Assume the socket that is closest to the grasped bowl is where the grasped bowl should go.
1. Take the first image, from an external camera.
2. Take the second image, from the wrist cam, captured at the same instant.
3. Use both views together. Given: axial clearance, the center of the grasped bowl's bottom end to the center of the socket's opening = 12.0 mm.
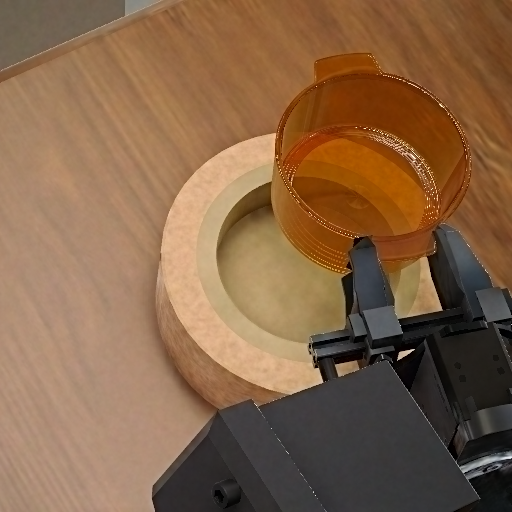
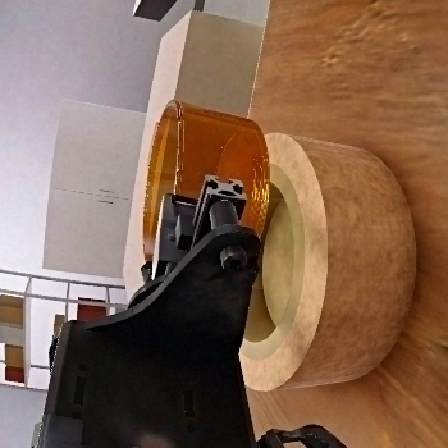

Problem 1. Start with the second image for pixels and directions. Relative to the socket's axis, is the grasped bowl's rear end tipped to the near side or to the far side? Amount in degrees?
0°
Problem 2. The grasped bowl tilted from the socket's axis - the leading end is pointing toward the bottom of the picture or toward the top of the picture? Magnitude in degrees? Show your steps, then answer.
Leading end at [236, 196]
30 mm back along its center line: [178, 188]
If it were straight, that would be at [178, 188]
The difference has a component of 0.2 px toward the bottom of the picture
At about 2.07 px/mm, that's 0.2 / 2.07 = 0.1 mm
Its rear end leans asin(0.1 / 30) = 0° that way
So: 0°
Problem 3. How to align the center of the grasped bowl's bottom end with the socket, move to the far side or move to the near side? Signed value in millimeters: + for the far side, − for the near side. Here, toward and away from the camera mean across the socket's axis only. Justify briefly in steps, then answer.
The second image: leading end at [236, 196], socket at [253, 261]
The first image: leading end at [357, 199], socket at [309, 257]
Let g be the gap along the axis, d the offset away from the second image's camera, and s the offset downward in the second image
s ≈ -31.9 mm
In the second image it looks 10.3 mm out along the axis: 0.92 g + 0.4 d + 0.03 s = 10.3
In the first image it looks 12.2 mm across the axis (right is positive): -0.91 d - 0.41 s = 12.2
Solving: g = 11.8 mm, d = 1.0 mm
So: -1.0
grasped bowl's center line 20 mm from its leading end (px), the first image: [365, 176]
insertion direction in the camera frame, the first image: [-0.12, 0.44, 0.89]
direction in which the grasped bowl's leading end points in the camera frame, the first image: [-0.11, 0.45, 0.89]
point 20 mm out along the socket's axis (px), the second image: [216, 258]
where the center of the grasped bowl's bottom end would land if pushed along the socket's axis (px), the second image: [258, 198]
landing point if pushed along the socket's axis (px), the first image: [352, 211]
